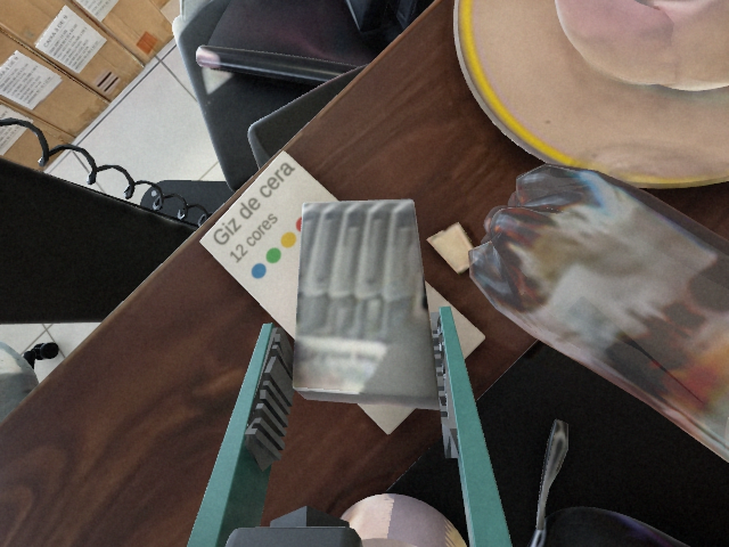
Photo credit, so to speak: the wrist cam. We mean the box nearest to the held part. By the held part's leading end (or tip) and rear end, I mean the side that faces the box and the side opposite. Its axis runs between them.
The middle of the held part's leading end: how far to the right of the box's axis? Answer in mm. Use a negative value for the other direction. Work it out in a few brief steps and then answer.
Leading end at (366, 302), box at (330, 285)
Gap along the axis ≈ 46.9 mm
Pushed straight on, it lands at (379, 305)
Its miss has a component of 49.4 px right
Scale that way ≈ 1.62 px/mm
Offset = 49.4 / 1.62 = 30.5 mm
Answer: +30.5
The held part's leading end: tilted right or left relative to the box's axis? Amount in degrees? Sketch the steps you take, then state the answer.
Leading end at (366, 302)
10 mm back along its center line: (362, 293)
If it were straight, that would be at (363, 301)
The difference has a component of 0.8 px left
At about 2.2 px/mm, that's 0.8 / 2.2 = 0.4 mm
Its rear end leans asin(0.4 / 10) = 2° that way, so its leading end points right
Answer: 2° right
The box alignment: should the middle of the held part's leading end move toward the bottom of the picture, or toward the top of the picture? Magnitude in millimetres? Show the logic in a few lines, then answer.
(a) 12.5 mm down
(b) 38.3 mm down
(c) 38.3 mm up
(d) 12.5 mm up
Leading end at (366, 302), box at (330, 285)
Gap along the axis ≈ 46.9 mm
Pushed straight on, it lands at (379, 305)
Its miss has a component of 20.7 px toward the bottom of the picture
Scale that way ≈ 1.66 px/mm
Offset = 20.7 / 1.66 = 12.5 mm
Answer: d
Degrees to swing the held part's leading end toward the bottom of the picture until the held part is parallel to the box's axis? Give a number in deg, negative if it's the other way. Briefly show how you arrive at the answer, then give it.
Leading end at (366, 302)
10 mm back along its center line: (362, 293)
If it were straight, that would be at (363, 301)
The difference has a component of 8.0 px toward the top of the picture
At about 2.23 px/mm, that's 8.0 / 2.23 = 3.6 mm
Its rear end leans asin(3.6 / 10) = 21° that way, so its leading end points toward the bottom of the picture
Answer: -21
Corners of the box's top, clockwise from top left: (282, 148), (487, 336), (385, 442), (197, 241)
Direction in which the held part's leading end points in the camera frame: [0.20, 0.46, 0.87]
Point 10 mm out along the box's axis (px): (326, 283)
